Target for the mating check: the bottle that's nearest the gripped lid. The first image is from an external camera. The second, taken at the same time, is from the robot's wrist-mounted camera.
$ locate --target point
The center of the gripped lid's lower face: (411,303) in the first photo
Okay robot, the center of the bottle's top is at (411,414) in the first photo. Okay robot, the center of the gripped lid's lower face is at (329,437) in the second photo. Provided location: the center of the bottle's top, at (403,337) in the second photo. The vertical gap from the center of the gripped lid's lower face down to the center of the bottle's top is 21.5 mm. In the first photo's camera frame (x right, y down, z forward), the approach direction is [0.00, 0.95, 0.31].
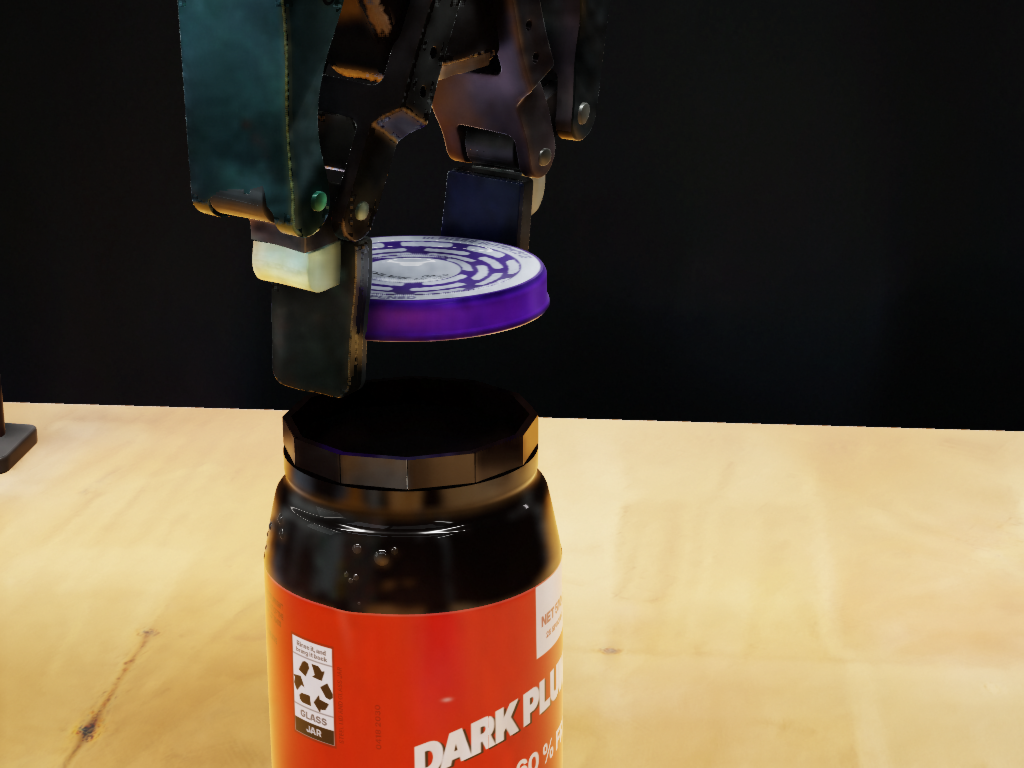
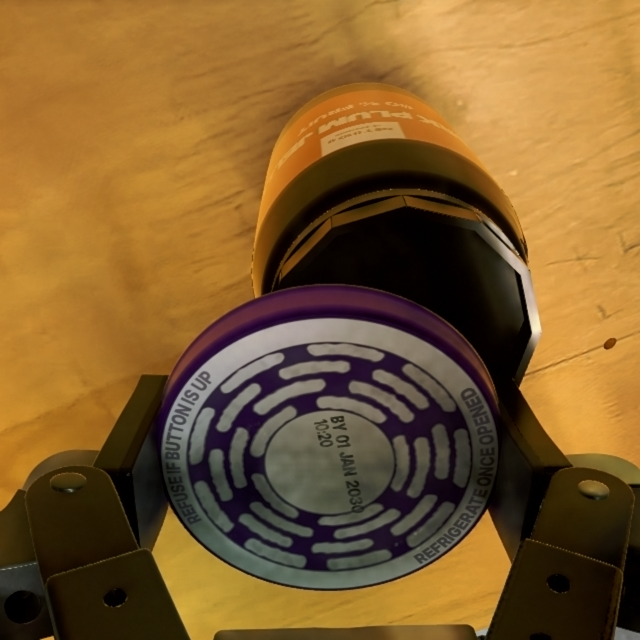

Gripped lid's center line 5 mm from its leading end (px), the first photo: (410,283)
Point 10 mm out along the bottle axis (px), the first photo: (411,374)
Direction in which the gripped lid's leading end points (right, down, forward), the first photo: [0.00, 0.95, 0.30]
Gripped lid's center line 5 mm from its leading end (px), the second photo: (329,453)
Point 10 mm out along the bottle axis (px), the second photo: (409,360)
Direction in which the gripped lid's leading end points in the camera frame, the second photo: [0.00, -0.45, 0.89]
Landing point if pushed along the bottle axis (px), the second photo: (327,380)
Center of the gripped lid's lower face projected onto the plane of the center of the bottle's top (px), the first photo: (412,388)
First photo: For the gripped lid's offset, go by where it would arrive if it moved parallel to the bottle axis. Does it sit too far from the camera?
Yes.
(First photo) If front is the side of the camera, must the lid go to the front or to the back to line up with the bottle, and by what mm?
To the front, 19.8 mm.
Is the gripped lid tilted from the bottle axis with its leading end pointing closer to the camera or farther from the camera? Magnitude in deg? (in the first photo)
1° closer
